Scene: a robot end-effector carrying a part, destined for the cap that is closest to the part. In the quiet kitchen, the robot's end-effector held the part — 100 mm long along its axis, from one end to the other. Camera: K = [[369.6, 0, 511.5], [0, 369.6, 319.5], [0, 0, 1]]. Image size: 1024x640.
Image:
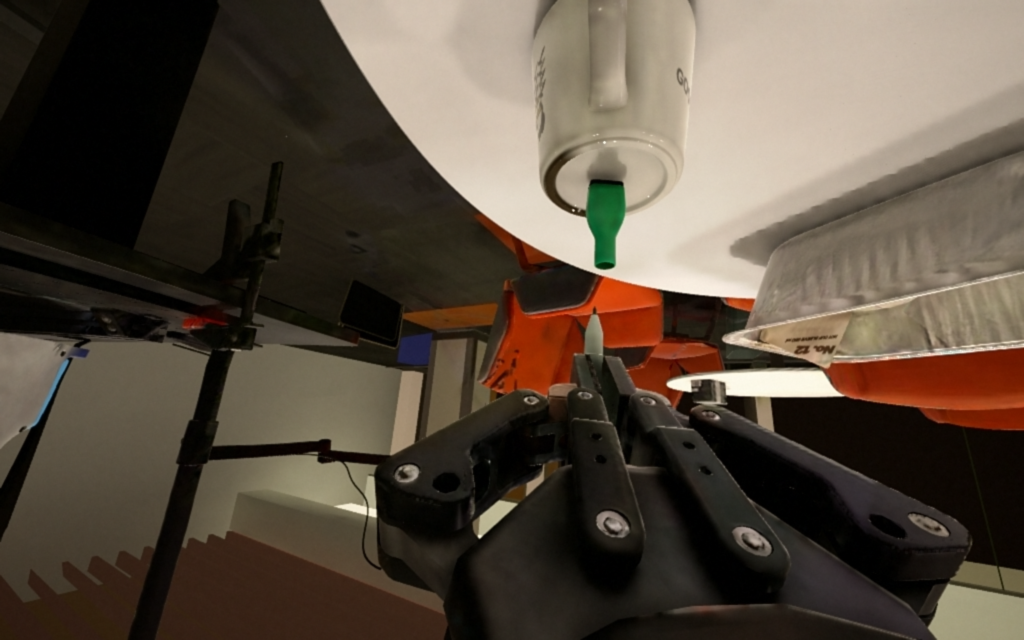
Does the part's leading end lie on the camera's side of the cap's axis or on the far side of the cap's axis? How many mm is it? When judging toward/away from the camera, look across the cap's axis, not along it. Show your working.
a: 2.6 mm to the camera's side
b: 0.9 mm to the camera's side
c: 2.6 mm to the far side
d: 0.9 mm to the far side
Leading end at (594, 305), cap at (605, 265)
Gap along the axis ≈ 22.0 mm
Pushed straight in, it lands at (595, 264)
Its miss has a component of 2.1 px towards the camera
Scale that way ≈ 0.82 px/mm
Offset = 2.1 / 0.82 = 2.6 mm
Final answer: a

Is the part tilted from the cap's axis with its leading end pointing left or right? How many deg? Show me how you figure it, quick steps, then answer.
Leading end at (594, 305)
20 mm back along its center line: (593, 345)
If it were straight, that would be at (594, 345)
The difference has a component of 0.4 px left
At about 2.16 px/mm, that's 0.4 / 2.16 = 0.2 mm
Its tail end leans asin(0.2 / 20) = 1° that way, so its leading end points right
Final answer: 1° right

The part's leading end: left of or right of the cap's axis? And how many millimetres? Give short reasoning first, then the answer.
Leading end at (594, 305), cap at (605, 265)
Gap along the axis ≈ 22.0 mm
Pushed straight in, it lands at (595, 264)
Its miss has a component of 9.5 px left
Scale that way ≈ 2.03 px/mm
Offset = 9.5 / 2.03 = 4.7 mm
Final answer: 4.7 mm left

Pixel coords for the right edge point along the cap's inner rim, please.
(614, 265)

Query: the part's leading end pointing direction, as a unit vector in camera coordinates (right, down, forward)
[0.09, -0.96, 0.26]

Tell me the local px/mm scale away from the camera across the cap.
0.8

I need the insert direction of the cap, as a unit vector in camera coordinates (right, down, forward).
[0.08, -0.96, 0.26]

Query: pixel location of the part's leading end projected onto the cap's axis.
(604, 307)
